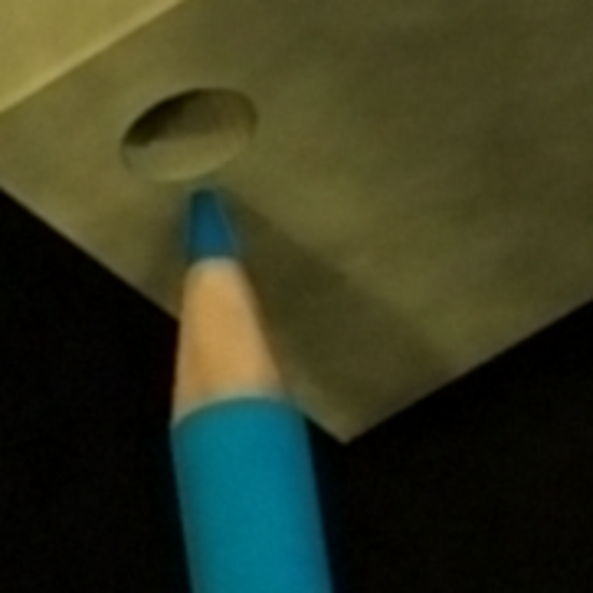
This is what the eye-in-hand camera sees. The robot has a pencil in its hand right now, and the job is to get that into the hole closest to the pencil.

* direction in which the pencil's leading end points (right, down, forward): [-0.18, -0.92, 0.34]
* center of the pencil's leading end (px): [202, 189]
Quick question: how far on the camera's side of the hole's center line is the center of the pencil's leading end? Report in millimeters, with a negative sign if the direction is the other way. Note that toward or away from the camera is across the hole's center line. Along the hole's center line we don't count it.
-4.1
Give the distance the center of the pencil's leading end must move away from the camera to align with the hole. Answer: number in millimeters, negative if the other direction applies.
-4.1
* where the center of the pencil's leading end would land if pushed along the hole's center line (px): [197, 178]
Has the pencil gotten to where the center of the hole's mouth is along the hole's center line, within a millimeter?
yes
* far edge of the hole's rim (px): [204, 173]
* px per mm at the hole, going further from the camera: 10.9
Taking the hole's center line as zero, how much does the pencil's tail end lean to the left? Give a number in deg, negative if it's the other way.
+12
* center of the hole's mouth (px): [189, 135]
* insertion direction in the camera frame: [-0.38, -0.85, 0.36]
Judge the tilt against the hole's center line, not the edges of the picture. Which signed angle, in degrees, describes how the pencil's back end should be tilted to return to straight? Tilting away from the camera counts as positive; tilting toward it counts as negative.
-2°
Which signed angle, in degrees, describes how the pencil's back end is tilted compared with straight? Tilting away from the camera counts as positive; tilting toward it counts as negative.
+2°
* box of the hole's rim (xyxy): [119, 87, 258, 181]
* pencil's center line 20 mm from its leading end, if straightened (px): [326, 491]
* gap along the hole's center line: 0.7 mm
